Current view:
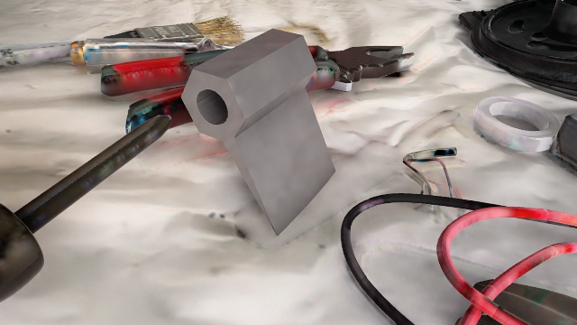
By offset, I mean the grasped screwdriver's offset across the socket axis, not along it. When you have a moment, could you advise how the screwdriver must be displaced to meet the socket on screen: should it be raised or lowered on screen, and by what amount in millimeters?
Lowered, 3.8 mm
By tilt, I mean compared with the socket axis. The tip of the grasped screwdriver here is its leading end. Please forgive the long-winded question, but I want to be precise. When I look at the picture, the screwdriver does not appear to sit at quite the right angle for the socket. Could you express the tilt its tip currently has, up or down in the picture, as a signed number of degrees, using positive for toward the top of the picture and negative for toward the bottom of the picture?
+4°
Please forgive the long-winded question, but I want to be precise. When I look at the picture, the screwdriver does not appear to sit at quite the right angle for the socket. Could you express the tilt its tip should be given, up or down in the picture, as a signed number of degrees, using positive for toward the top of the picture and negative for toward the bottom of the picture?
-4°
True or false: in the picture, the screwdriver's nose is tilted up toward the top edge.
True
